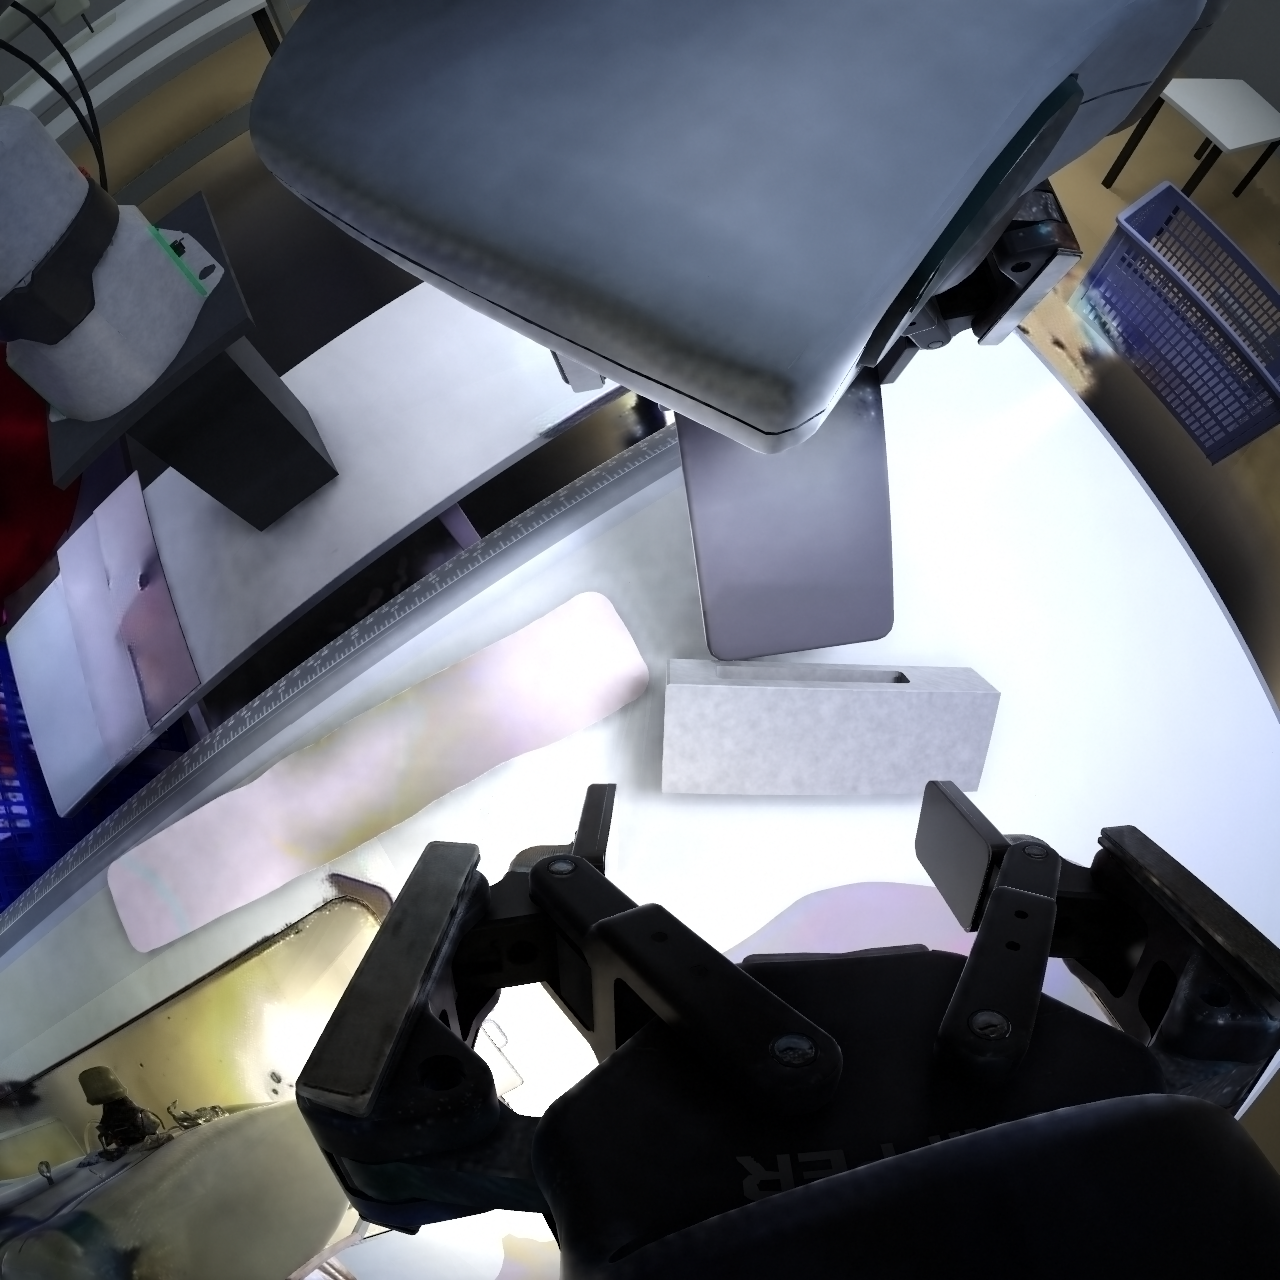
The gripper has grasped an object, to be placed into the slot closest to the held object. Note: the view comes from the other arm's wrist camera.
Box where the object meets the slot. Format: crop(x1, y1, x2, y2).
crop(580, 380, 940, 740)
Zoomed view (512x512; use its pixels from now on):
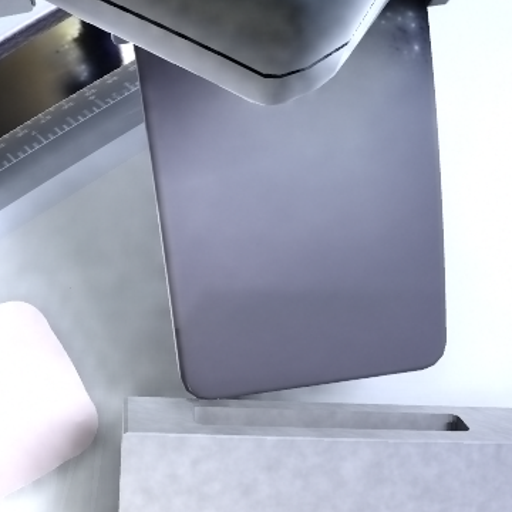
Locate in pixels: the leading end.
x=315, y=379
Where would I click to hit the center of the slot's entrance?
x=333, y=419
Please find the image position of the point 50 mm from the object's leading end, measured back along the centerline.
x=302, y=212
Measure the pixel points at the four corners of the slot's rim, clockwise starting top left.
x=190, y=406, x=456, y=413, x=472, y=431, x=194, y=424
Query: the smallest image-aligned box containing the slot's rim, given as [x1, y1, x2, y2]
[190, 406, 472, 431]
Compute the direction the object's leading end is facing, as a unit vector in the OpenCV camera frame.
[0.15, 0.92, 0.37]
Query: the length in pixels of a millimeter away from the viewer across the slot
1.2
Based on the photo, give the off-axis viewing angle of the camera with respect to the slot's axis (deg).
70 deg
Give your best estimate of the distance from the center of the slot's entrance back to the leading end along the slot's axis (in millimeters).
6.8 mm
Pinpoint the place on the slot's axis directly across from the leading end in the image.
x=335, y=396
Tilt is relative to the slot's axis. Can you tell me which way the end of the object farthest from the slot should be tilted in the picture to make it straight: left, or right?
Right
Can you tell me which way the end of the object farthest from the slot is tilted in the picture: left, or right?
Left
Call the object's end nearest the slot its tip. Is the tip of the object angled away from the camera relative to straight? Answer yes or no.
yes
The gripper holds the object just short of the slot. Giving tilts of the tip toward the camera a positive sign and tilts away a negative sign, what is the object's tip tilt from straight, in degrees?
-7°
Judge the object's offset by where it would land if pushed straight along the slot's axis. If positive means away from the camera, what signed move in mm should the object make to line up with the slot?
-13.6 mm
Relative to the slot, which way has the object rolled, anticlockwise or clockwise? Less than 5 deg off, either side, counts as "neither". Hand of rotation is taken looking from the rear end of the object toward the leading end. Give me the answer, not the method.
neither
